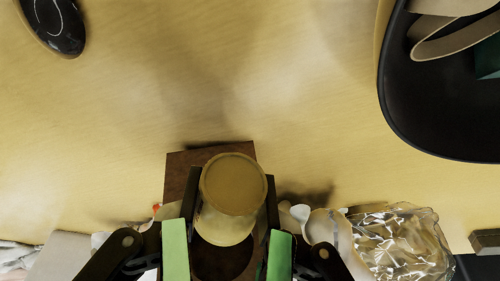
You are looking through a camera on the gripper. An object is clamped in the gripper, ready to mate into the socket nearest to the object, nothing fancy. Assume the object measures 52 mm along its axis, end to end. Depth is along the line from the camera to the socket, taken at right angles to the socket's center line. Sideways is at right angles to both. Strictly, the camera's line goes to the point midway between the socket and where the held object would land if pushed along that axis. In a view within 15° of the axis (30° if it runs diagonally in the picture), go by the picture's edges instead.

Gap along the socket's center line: 17.4 mm
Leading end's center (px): (224, 211)
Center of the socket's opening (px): (218, 242)
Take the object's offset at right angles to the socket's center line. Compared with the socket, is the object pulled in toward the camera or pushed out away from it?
Pushed out
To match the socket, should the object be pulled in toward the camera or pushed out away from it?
Pulled in
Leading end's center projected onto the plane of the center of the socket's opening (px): (227, 219)
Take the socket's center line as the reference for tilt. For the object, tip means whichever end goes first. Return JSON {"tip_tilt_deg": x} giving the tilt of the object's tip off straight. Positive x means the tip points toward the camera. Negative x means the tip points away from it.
{"tip_tilt_deg": -9}
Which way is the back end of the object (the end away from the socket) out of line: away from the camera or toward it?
Toward it
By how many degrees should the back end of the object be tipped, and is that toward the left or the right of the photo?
12°, toward the left.
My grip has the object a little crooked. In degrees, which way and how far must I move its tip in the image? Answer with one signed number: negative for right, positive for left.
-12°
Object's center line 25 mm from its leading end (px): (228, 198)
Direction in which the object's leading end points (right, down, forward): [-0.20, 0.56, 0.81]
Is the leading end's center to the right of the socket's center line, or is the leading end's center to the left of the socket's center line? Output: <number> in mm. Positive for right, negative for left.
13.2
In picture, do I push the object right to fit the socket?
No
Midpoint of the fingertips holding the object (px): (230, 177)
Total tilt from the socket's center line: 15 degrees
